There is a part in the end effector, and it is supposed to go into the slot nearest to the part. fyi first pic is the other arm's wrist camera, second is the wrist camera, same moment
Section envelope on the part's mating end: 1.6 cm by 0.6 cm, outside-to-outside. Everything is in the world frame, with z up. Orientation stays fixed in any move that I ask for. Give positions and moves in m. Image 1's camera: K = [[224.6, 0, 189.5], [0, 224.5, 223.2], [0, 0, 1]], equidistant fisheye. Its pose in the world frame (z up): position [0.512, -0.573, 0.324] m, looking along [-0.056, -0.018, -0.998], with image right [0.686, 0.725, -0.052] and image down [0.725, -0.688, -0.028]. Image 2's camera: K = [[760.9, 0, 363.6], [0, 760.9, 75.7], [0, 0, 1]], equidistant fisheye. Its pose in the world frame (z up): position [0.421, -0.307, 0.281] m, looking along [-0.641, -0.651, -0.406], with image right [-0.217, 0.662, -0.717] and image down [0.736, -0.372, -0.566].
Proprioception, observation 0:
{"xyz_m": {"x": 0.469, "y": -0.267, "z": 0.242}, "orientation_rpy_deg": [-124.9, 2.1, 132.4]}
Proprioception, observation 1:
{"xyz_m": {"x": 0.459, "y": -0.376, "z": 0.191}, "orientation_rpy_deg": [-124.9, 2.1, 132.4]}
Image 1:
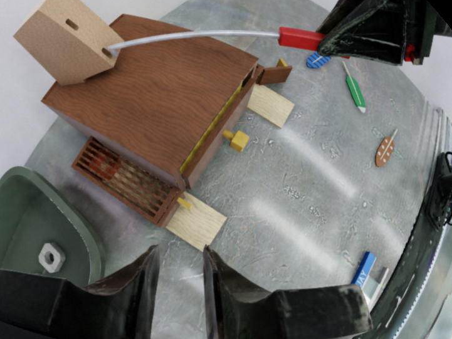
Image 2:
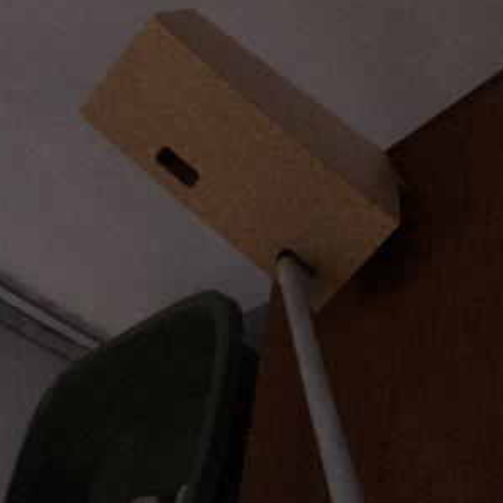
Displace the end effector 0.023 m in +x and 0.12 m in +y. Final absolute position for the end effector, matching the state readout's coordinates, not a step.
{"x": 0.482, "y": -0.256, "z": 0.191}
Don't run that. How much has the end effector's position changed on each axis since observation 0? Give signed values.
{"x": -0.010, "y": -0.109, "z": -0.051}
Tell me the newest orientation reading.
[-124.9, 2.1, 132.4]
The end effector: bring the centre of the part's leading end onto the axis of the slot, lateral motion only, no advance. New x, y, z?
{"x": 0.459, "y": -0.376, "z": 0.191}
